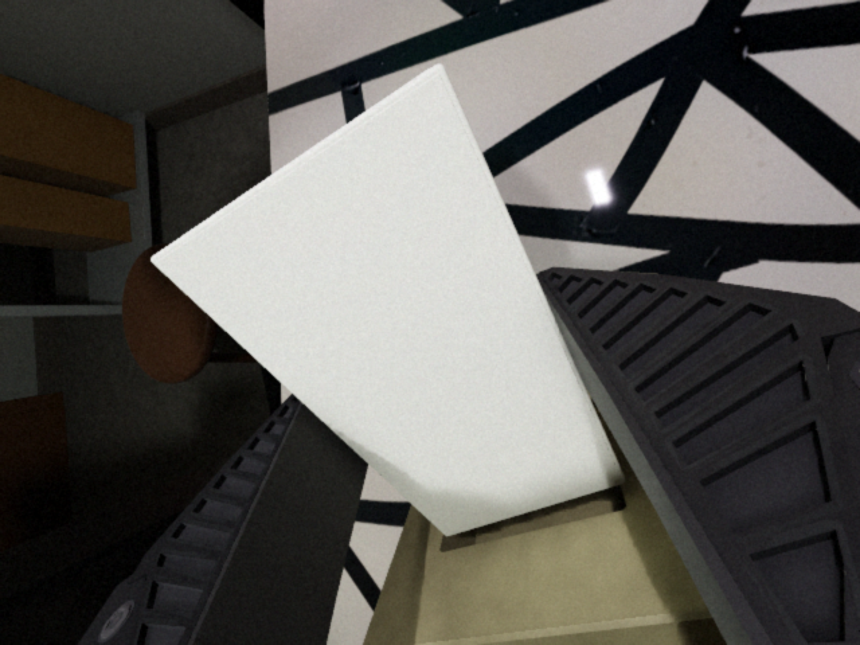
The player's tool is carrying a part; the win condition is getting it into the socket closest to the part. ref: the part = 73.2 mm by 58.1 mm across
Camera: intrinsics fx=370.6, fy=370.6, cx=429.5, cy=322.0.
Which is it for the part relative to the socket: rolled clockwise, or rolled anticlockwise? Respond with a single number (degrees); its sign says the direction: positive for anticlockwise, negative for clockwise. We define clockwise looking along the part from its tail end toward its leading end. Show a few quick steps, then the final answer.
Across its leading end, its midline runs from (440, 444) to (581, 391)
Matched to the socket, that would run from (440, 437) to (584, 398)
So it's rolled about 7° anticlockwise
So: 7
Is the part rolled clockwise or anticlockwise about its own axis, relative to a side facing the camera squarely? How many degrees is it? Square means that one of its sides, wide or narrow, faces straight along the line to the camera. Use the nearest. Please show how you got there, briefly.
Across its leading end, its midline runs from (440, 444) to (581, 391)
Square to the camera, that would run from (443, 459) to (571, 378)
So it's rolled about 15° clockwise
So: Clockwise, 15°
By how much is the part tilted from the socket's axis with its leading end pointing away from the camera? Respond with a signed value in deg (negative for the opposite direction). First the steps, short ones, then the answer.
If it were straight, the part would be seen about 61° from end-on
It's seen about 42° from end-on
Its tail end leans 61 - 42 = 19° nearer to the camera, so its leading end points further from the camera
So: 19
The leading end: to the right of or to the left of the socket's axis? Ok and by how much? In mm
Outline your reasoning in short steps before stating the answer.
Leading end at (507, 419), socket at (524, 448)
Gap along the axis ≈ 14.3 mm
Pushed straight in, it lands at (525, 447)
Its miss has a component of 1.3 px to the right
Scale that way ≈ 2.56 px/mm
Offset = 1.3 / 2.56 = 0.5 mm
So: Right, 0.5 mm
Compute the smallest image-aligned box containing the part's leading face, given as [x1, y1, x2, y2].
[437, 332, 628, 539]
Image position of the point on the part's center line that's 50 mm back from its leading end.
(446, 326)
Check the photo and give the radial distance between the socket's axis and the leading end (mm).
0.5 mm
